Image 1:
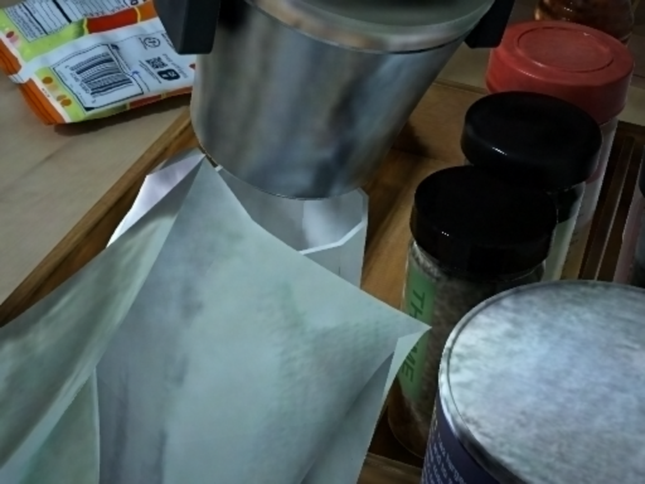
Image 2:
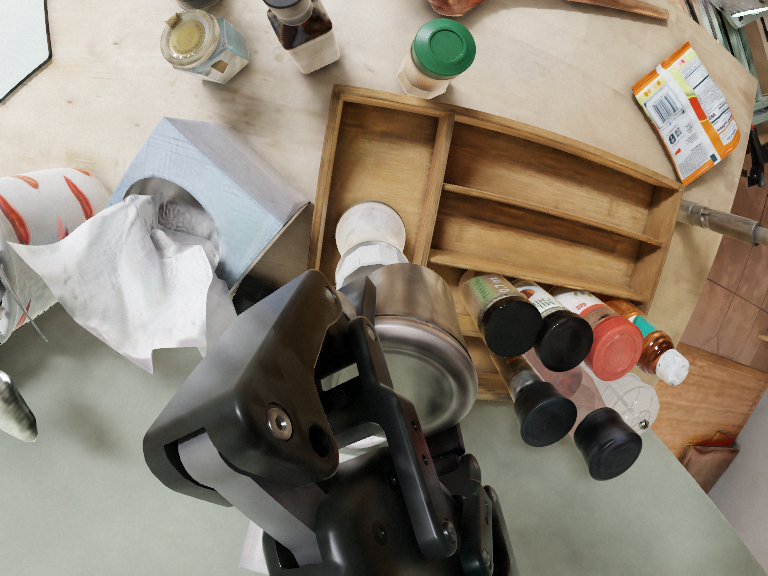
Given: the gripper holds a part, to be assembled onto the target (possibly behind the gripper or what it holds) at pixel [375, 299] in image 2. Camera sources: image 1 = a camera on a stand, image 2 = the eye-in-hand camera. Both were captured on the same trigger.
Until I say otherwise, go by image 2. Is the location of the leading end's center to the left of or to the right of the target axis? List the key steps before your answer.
Leading end at [405, 304], target at [375, 299]
Gap along the axis ≈ 11.6 mm
Pushed straight on, it lands at [403, 296]
Its miss has a component of 28.6 px to the right
Scale that way ≈ 1.89 px/mm
Offset = 28.6 / 1.89 = 15.1 mm
So: Right
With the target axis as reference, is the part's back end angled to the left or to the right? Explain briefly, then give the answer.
Leading end at [405, 304]
50 mm back along its center line: [395, 375]
If it were straight, that would be at [418, 352]
The difference has a component of 26.2 px to the left
At about 2.55 px/mm, that's 26.2 / 2.55 = 10.3 mm
Its back end leans asin(10.3 / 50) = 12° that way, so its leading end points to the right
So: Left
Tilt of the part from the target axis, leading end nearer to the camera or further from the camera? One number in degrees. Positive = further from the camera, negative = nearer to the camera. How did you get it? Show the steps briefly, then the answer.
Leading end at [405, 304]
50 mm back along its center line: [395, 375]
If it were straight, that would be at [418, 352]
The difference has a component of 20.7 px further from the camera
At about 2.16 px/mm, that's 20.7 / 2.16 = 9.6 mm
Its back end leans asin(9.6 / 50) = 11° that way, so its leading end points nearer to the camera
So: -11
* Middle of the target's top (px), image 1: [280, 201]
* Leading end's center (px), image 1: [288, 127]
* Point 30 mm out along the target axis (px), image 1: [288, 90]
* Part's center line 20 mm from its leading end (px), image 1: [309, 65]
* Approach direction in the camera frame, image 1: [-0.07, 0.81, 0.59]
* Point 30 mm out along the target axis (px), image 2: [377, 323]
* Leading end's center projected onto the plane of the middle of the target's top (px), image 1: [285, 167]
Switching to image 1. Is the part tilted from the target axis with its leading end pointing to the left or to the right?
Left
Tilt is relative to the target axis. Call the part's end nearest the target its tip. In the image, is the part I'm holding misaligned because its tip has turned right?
No
